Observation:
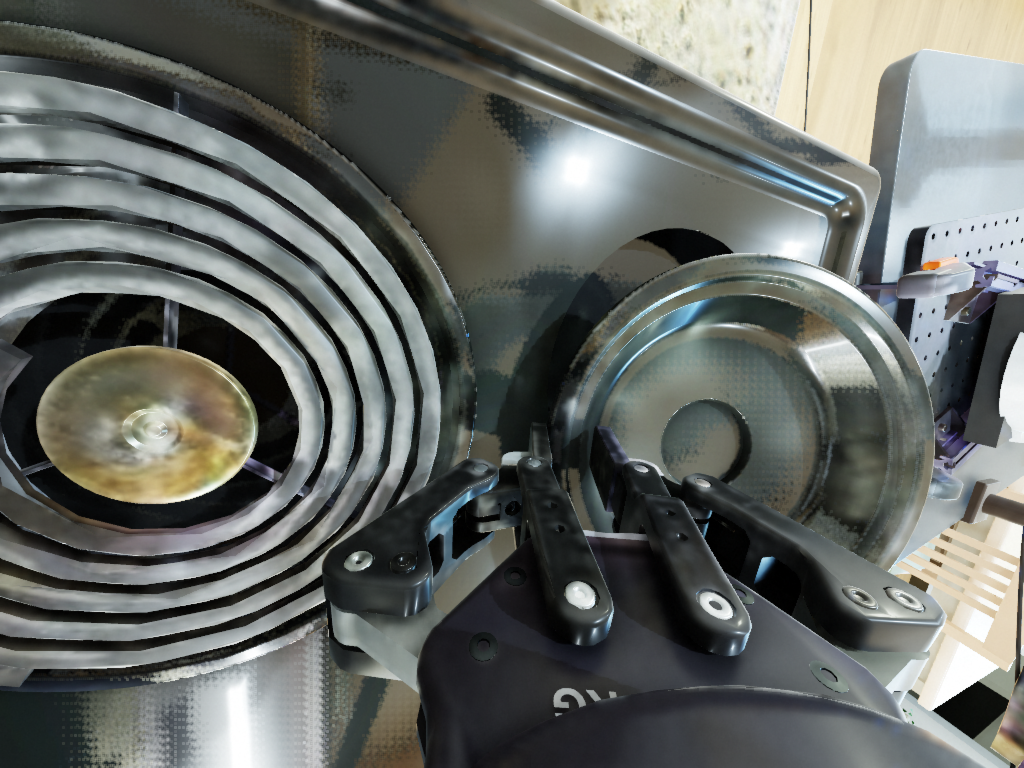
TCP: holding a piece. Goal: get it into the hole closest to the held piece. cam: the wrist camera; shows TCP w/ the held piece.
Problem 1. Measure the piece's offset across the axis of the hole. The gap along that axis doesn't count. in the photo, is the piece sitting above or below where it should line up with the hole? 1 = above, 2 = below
2
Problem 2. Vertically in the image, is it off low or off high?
Low
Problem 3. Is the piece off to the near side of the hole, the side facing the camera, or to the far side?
far
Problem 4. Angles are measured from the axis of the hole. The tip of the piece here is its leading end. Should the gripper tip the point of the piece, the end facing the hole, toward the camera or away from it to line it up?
Toward the camera
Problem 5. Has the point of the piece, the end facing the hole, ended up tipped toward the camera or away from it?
Away from it
